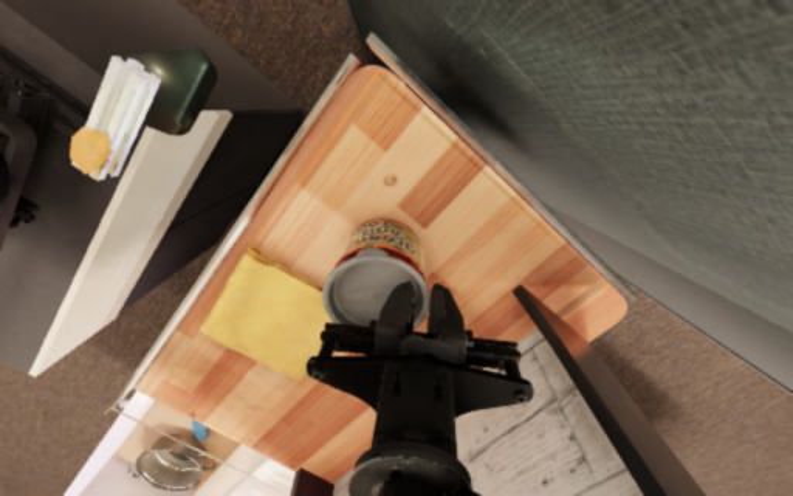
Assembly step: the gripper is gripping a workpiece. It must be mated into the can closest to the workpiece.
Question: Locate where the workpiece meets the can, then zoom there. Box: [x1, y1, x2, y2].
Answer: [290, 170, 460, 340]
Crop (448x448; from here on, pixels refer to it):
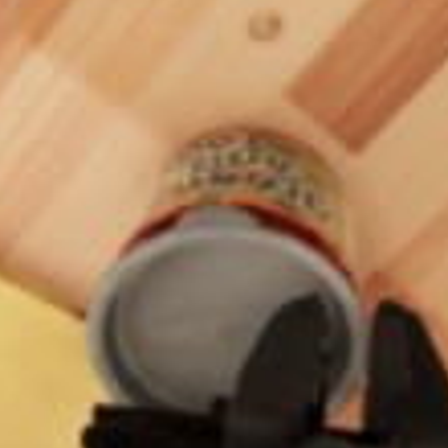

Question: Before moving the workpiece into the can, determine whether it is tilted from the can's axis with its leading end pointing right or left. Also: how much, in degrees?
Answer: 1° left
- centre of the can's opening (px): (231, 317)
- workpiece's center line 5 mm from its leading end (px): (227, 343)
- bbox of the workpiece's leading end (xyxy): [113, 230, 344, 418]
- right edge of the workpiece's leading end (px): (343, 347)
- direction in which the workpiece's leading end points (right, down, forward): [0.03, -0.48, 0.87]
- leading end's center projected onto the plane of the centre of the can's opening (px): (231, 318)
